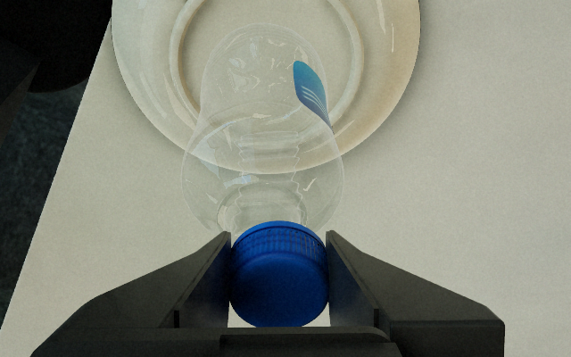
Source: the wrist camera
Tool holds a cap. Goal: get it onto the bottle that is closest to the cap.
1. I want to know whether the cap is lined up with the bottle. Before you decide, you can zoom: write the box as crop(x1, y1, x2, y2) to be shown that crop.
crop(150, 127, 380, 357)
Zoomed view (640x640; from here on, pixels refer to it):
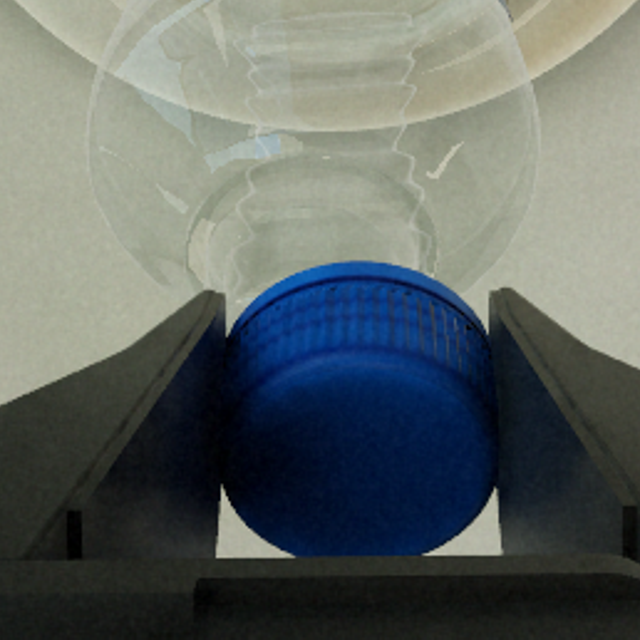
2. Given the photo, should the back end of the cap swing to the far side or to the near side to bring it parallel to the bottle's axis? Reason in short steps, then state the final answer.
If it were straight, the cap would be seen about 44° from end-on
It's seen about 39° from end-on
Its back end leans 44 - 39 = 5° to the near side, so its leading end points to the far side
Final answer: far side
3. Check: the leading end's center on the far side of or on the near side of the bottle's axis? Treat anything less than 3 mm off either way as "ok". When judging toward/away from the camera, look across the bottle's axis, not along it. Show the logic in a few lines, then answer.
Leading end at x=357, y=372, bottle at x=310, y=347
Gap along the axis ≈ 4.2 mm
Pushed straight on, it lands at x=357, y=348
Its miss has a component of 0.3 px to the far side
Scale that way ≈ 6.24 px/mm
Offset = 0.3 / 6.24 = 0.0 mm
Final answer: ok
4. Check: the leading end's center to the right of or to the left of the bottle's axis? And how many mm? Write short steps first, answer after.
Leading end at x=357, y=372, bottle at x=310, y=347
Gap along the axis ≈ 4.2 mm
Pushed straight on, it lands at x=357, y=348
Its miss has a component of 46.6 px right
Scale that way ≈ 8.42 px/mm
Offset = 46.6 / 8.42 = 5.5 mm
Final answer: right, 5.5 mm
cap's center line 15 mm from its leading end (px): x=360, y=461
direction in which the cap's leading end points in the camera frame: [-0.03, -0.51, 0.86]
